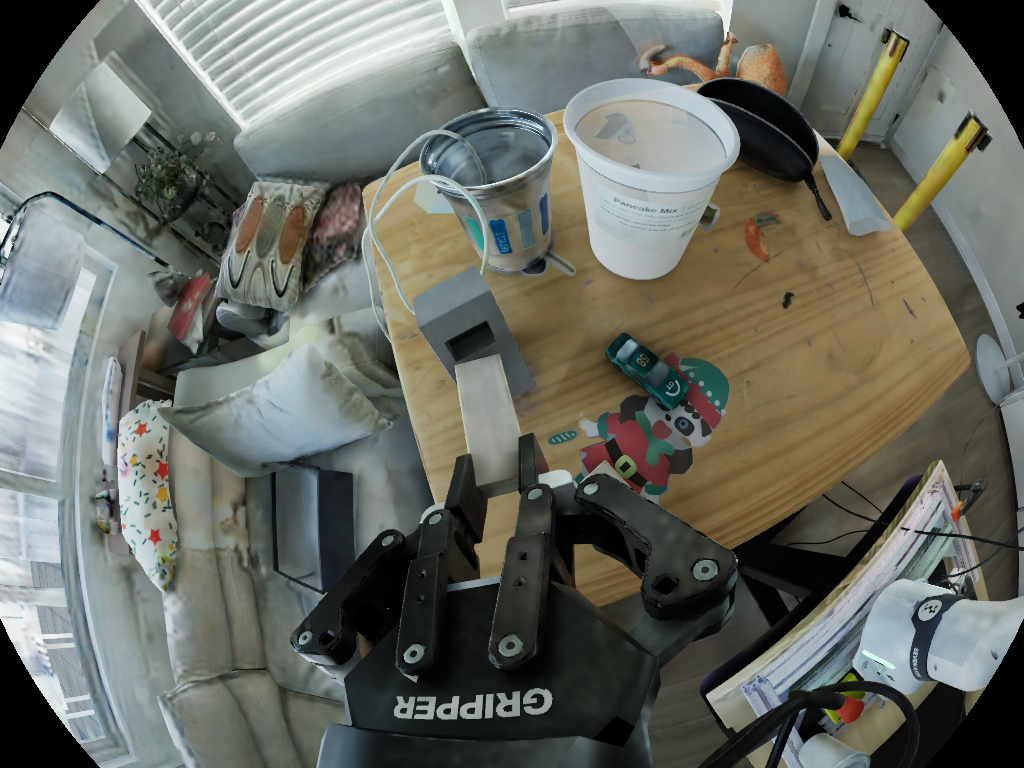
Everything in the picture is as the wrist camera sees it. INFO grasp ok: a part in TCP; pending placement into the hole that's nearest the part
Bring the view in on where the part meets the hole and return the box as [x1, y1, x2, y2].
[400, 250, 640, 490]
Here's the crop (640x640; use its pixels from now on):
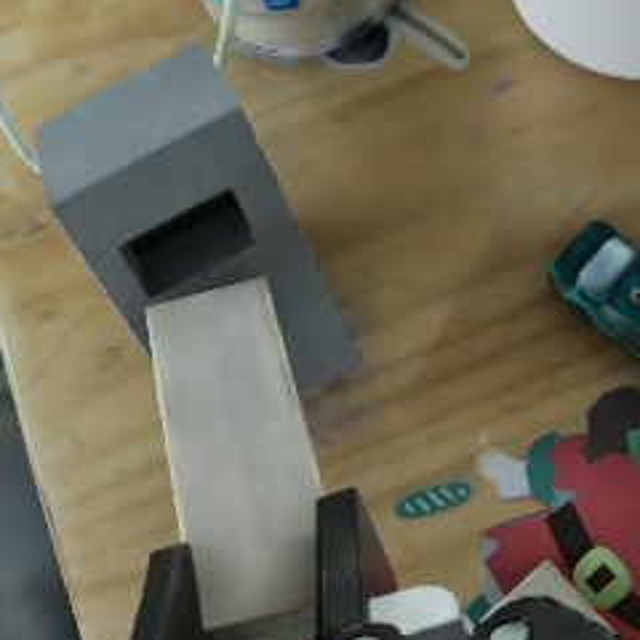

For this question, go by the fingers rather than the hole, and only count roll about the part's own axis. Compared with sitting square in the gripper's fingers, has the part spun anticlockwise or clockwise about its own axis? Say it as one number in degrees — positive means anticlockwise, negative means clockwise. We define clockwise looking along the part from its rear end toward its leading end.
-11

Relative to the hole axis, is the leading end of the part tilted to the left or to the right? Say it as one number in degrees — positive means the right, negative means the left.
7

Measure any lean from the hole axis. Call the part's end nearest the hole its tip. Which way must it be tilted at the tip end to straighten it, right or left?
left

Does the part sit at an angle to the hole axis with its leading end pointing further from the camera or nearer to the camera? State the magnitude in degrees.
nearer, 7 deg

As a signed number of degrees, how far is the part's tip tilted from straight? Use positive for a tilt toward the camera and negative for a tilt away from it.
+7°

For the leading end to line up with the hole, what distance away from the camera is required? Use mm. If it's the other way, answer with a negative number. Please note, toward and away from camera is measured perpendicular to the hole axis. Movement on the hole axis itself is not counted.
-12.5

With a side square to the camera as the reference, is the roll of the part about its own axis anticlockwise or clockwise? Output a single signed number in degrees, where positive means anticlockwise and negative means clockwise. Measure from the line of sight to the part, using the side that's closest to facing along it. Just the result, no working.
4

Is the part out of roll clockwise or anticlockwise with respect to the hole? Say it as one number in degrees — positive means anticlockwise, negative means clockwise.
-11
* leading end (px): [212, 314]
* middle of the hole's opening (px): [189, 244]
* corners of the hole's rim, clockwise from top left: [116, 247], [230, 187], [259, 242], [149, 299]
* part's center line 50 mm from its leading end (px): [253, 507]
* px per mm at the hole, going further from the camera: 4.0
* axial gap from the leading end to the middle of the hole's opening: 9.3 mm
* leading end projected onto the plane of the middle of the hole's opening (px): [202, 290]
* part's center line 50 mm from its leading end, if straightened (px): [278, 476]
